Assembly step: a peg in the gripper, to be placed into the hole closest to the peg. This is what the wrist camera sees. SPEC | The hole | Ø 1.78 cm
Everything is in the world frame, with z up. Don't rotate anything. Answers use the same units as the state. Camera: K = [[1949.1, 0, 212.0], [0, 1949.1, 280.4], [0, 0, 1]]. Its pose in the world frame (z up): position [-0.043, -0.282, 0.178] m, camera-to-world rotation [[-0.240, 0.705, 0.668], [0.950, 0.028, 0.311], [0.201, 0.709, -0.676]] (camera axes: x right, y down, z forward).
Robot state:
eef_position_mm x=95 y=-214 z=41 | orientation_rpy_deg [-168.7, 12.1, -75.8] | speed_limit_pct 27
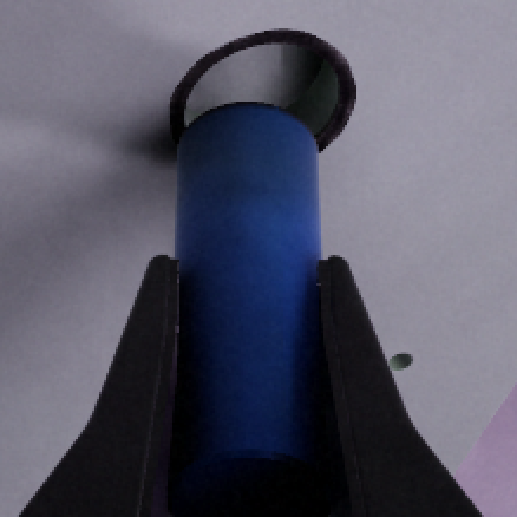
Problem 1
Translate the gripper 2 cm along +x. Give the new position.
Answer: x=115 y=-214 z=41
